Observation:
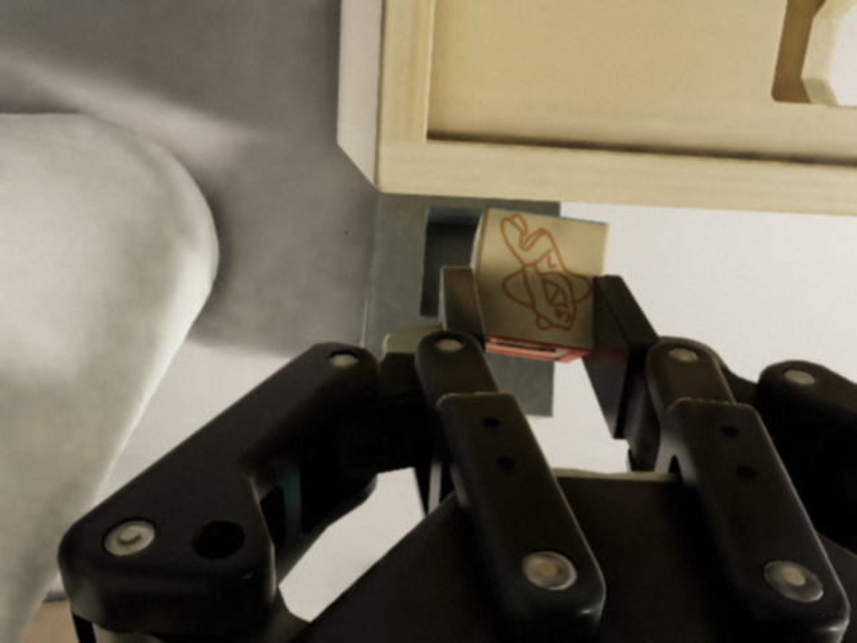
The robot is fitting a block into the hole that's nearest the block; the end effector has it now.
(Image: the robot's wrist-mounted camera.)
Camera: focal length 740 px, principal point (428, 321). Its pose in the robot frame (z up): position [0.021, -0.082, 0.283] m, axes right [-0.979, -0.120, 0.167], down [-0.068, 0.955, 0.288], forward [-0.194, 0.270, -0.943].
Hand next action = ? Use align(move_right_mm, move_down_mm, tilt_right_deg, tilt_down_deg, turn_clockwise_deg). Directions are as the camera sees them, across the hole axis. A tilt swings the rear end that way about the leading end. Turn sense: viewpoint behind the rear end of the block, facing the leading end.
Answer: align(-8.6, -18.1, 0, -1, -5)
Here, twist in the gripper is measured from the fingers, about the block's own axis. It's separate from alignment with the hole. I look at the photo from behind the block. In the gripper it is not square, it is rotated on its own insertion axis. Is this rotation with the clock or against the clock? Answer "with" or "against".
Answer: with
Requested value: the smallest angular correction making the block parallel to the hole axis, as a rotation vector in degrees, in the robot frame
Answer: [1, 0, 0]
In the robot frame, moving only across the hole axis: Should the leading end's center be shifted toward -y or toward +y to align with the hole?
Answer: -y
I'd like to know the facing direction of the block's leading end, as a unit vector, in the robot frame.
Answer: [-0.19, 0.40, -0.90]
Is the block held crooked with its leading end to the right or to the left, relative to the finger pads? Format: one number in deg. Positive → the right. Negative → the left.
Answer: +1
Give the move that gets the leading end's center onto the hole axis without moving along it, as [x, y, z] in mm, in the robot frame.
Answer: [9.1, -15.3, -9.2]
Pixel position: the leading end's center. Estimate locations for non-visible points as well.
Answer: (521, 300)
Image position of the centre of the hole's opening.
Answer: (478, 263)
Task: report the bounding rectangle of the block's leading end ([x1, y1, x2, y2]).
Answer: [458, 237, 583, 364]
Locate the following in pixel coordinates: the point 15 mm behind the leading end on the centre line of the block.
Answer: (529, 290)
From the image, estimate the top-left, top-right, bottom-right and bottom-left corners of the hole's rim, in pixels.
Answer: (426, 205), (536, 212), (532, 323), (419, 316)
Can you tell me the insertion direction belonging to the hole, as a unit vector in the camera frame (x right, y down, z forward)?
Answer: [-0.01, 0.16, 0.99]
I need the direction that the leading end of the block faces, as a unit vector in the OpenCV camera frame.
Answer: [-0.01, 0.13, 0.99]
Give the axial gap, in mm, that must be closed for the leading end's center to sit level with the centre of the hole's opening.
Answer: Hard to tell when looking along the axis: about 22 to 47 mm. A side view would settle it.
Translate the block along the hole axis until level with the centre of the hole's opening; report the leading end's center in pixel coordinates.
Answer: (506, 320)
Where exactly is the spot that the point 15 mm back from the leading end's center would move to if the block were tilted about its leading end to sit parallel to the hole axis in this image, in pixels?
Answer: (529, 288)
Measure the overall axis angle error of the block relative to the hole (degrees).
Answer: 1°
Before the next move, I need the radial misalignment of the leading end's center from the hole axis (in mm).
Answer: 20.0 mm
